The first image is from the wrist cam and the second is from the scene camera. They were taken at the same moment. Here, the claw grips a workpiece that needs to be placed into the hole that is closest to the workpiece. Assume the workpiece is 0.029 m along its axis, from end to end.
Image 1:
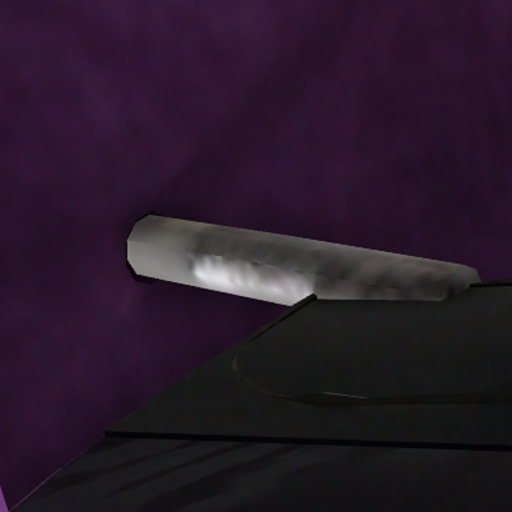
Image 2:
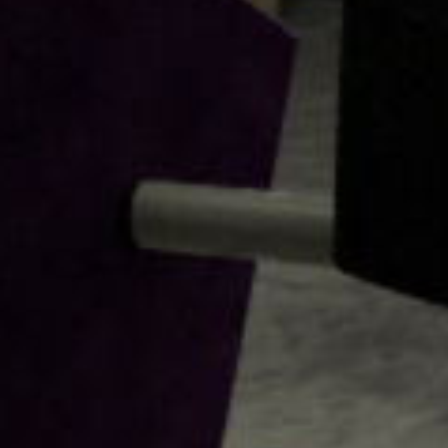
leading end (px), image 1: (150, 245)
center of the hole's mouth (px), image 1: (151, 247)
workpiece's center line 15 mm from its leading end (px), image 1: (292, 273)
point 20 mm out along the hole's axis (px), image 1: (359, 290)
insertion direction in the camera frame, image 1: [-0.75, -0.09, 0.66]
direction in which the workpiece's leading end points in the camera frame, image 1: [-0.70, -0.07, 0.71]
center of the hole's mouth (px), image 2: (135, 218)
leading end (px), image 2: (144, 214)
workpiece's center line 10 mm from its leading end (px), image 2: (275, 224)
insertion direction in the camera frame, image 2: [-0.89, -0.20, 0.41]
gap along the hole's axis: 0 mm
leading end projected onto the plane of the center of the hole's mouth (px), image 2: (139, 213)
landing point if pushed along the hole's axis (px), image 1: (146, 245)
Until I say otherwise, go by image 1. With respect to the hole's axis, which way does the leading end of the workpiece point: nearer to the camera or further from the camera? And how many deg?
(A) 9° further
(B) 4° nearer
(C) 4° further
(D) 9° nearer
C
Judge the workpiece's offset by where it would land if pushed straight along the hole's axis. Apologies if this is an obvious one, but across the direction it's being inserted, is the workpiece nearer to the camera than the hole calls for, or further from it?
nearer
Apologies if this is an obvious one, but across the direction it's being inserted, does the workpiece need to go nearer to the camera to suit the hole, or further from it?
further
